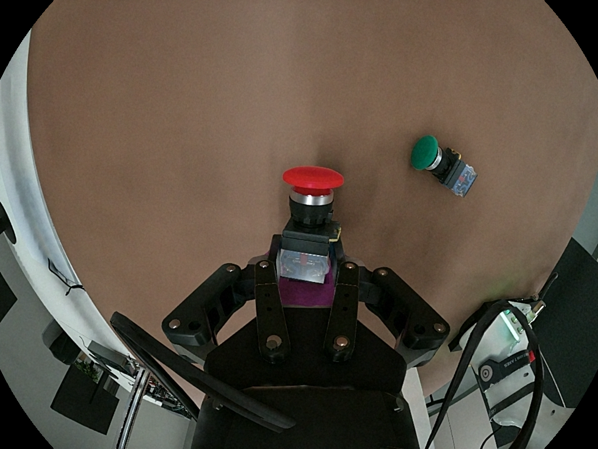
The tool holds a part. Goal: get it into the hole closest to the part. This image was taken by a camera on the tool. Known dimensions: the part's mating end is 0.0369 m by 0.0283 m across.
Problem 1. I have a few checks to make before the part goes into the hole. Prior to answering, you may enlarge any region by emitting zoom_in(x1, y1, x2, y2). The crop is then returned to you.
zoom_in(180, 130, 460, 410)
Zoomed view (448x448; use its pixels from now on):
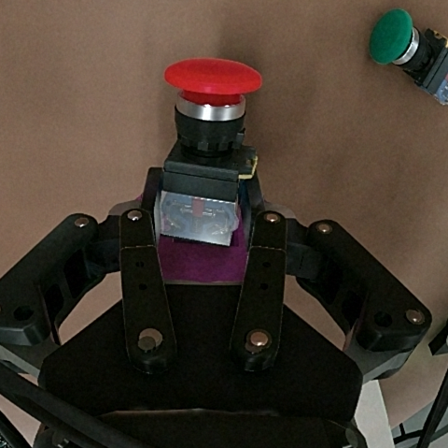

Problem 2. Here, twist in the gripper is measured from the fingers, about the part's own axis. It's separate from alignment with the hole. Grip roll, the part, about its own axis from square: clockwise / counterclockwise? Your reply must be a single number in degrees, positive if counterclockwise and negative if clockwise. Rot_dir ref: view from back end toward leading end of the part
-10

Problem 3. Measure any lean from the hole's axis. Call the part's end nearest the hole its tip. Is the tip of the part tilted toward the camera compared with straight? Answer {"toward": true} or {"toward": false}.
{"toward": true}

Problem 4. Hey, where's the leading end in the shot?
(199, 226)

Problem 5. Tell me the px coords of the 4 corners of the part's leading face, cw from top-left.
(175, 205), (235, 215), (228, 250), (160, 238)

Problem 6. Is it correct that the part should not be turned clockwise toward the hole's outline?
Yes

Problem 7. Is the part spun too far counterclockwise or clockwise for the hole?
Clockwise

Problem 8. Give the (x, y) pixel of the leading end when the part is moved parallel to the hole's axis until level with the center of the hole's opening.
(195, 266)

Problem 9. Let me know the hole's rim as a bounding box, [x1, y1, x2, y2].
[172, 209, 239, 246]

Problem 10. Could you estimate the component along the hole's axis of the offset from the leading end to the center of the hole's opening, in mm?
30.0 mm

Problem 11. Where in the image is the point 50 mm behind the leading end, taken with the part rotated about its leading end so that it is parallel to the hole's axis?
(209, 136)

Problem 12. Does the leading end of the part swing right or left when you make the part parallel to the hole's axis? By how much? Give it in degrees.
Left, 1 degree

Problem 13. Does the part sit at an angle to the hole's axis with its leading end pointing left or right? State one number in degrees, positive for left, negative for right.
-1

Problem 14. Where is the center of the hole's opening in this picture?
(205, 227)

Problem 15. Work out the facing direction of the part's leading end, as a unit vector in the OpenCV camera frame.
[-0.06, 0.89, 0.44]

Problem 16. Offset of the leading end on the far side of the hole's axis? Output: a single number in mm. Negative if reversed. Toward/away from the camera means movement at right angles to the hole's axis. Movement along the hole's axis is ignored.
-33.0

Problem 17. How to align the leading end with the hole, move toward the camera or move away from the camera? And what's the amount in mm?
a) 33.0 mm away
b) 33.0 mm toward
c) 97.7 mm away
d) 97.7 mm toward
a
